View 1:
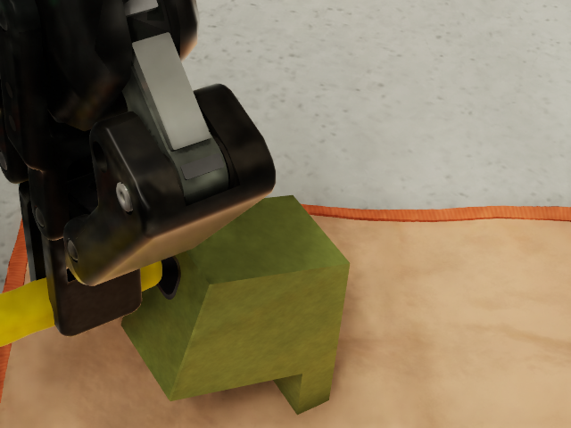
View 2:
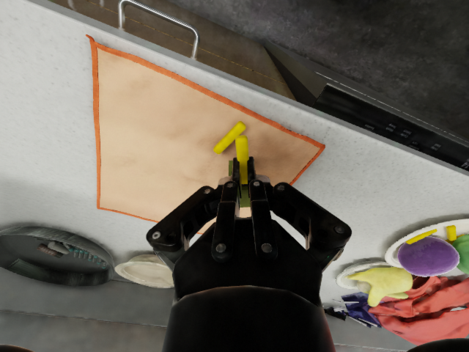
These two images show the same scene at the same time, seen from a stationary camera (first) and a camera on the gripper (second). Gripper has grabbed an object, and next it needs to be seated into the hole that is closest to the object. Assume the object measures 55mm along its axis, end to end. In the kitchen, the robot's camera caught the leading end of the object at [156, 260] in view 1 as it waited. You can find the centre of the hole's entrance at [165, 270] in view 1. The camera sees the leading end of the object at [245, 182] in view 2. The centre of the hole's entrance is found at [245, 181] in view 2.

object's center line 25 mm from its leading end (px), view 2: [243, 163]
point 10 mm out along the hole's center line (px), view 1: [131, 274]
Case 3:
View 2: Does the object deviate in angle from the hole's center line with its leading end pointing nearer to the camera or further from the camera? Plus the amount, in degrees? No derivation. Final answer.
17° nearer
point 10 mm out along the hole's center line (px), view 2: [244, 176]
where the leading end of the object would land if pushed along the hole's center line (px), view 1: [169, 258]
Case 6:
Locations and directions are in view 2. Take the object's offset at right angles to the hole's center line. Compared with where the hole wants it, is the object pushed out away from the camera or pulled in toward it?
Pulled in
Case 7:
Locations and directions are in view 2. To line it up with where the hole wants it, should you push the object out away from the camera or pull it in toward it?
Push out
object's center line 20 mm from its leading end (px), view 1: [86, 286]
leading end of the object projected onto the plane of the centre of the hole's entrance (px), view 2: [245, 184]
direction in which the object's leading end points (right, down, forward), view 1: [0.85, -0.33, 0.41]
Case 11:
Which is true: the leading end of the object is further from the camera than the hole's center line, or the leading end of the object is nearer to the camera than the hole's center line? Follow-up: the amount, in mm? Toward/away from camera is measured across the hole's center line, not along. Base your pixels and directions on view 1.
3 mm nearer
